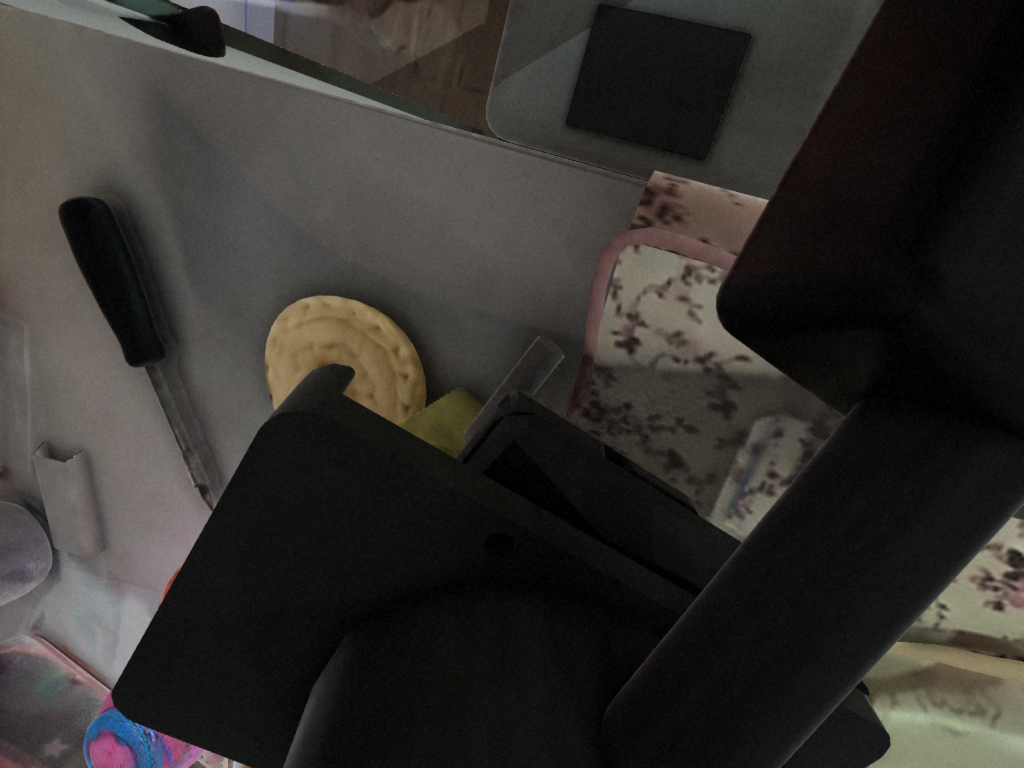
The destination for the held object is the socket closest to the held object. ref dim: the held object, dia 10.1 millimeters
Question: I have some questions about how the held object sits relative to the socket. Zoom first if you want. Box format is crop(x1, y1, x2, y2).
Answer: crop(400, 360, 550, 510)
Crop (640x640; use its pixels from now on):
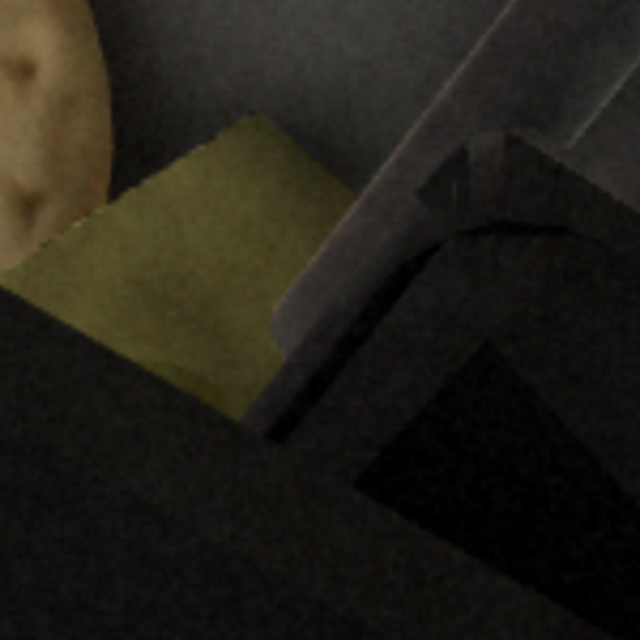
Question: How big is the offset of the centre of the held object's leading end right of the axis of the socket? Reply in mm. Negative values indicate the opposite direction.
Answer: 4.0
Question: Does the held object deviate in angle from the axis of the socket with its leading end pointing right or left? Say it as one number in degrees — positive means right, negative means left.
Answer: 1
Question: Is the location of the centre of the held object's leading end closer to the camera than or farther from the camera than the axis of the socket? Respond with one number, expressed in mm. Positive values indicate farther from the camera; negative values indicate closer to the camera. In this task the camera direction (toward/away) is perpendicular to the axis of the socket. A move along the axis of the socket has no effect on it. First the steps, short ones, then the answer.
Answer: Leading end at (314, 360), socket at (189, 434)
Gap along the axis ≈ 7.3 mm
Pushed straight in, it lands at (265, 420)
Its miss has a component of 58.9 px farther from the camera
Scale that way ≈ 7.25 px/mm
Offset = 58.9 / 7.25 = 8.1 mm
So: 8.1
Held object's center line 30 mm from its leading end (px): (531, 86)
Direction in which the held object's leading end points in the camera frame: [-0.57, 0.72, 0.40]
